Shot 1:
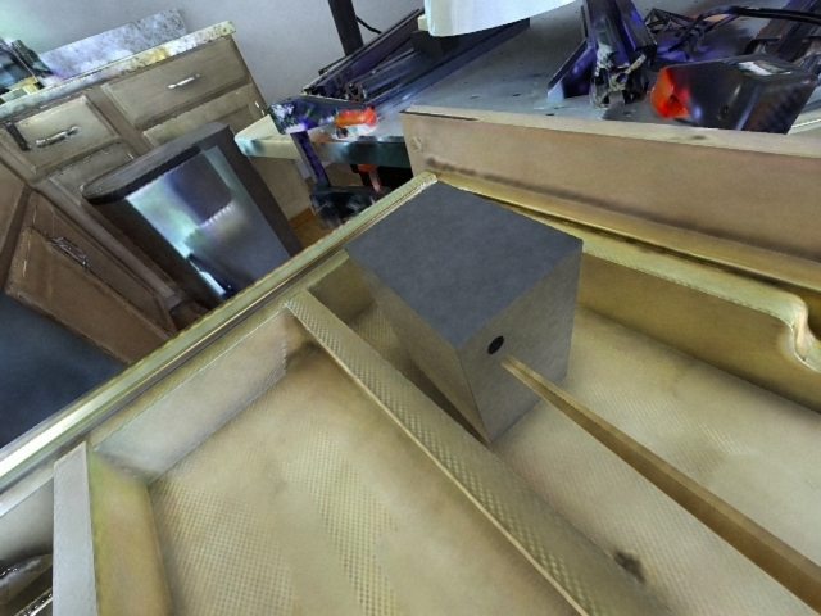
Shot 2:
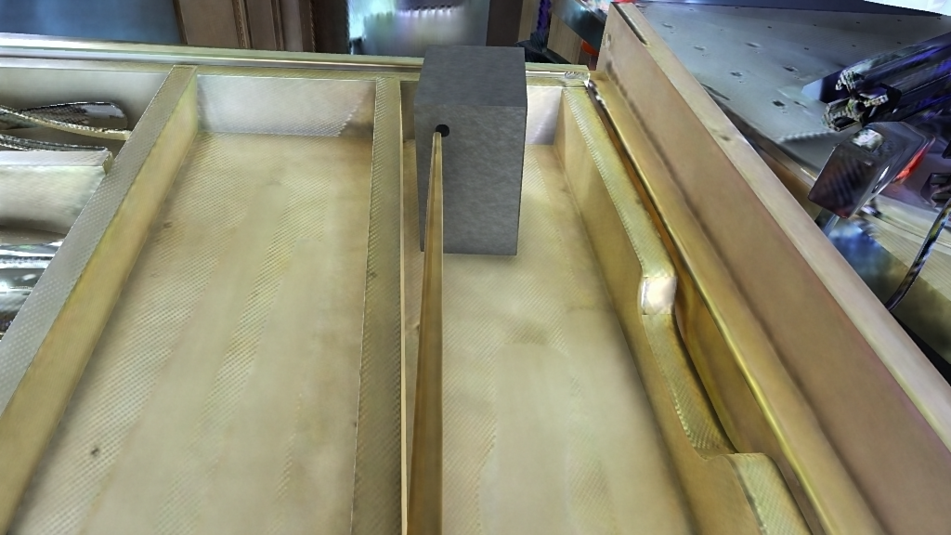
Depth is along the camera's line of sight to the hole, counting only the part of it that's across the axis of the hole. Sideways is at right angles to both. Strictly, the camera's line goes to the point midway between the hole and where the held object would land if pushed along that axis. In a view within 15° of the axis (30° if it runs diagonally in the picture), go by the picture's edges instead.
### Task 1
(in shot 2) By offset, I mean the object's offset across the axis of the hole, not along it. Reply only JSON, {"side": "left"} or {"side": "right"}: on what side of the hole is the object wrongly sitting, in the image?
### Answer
{"side": "left"}

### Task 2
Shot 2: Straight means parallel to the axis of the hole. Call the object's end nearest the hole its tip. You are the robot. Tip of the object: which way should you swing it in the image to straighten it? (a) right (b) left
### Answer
a

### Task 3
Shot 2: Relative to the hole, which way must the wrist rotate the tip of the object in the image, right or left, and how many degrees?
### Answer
Right, 4 degrees

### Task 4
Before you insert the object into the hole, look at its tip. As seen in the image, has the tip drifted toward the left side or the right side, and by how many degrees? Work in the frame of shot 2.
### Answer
The left side, 4 degrees
